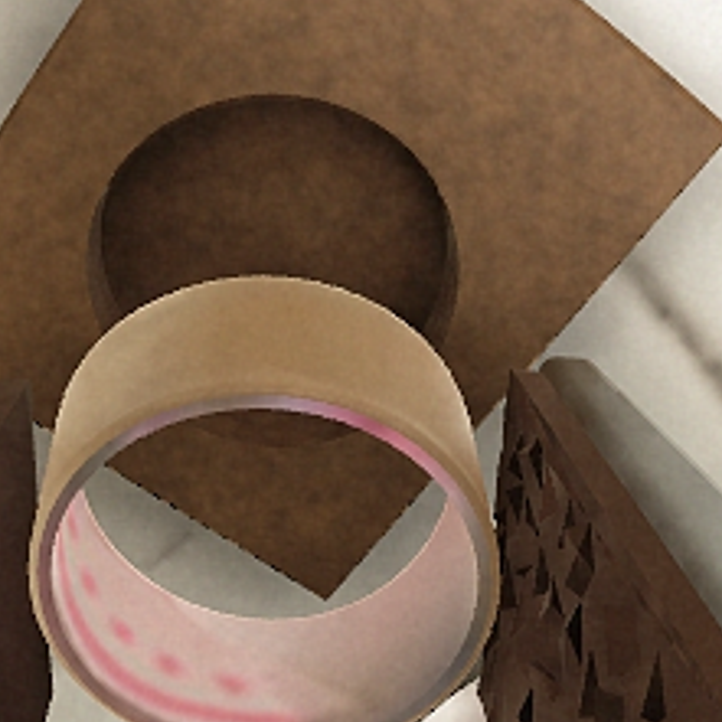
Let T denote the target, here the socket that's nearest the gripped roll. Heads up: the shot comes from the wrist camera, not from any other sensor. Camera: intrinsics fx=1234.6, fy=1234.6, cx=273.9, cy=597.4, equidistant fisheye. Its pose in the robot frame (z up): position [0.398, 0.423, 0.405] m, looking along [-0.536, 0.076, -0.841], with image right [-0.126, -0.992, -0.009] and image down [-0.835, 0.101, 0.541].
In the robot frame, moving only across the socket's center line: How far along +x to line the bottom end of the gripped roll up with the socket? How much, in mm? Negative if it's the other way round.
4.3
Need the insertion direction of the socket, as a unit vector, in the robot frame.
[0.00, 0.00, -1.00]
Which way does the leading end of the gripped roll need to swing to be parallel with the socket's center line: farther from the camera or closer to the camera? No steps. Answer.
Farther
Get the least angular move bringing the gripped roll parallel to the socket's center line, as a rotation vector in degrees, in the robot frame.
[0, 4, 0]
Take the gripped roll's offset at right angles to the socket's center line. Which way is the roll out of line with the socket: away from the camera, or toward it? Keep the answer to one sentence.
It is out of line away from the camera.
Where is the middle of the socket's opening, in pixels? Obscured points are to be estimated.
(271, 279)
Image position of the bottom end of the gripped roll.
(262, 471)
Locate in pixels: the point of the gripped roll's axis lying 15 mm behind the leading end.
(261, 589)
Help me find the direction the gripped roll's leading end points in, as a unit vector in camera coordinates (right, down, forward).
[0.00, -0.60, 0.80]
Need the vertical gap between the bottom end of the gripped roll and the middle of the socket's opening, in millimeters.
33.4 mm
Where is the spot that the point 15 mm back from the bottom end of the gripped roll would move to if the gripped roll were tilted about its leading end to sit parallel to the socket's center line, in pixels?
(258, 575)
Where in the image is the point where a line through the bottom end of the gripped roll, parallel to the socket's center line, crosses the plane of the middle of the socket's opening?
(268, 320)
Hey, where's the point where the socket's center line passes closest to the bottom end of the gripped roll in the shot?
(265, 419)
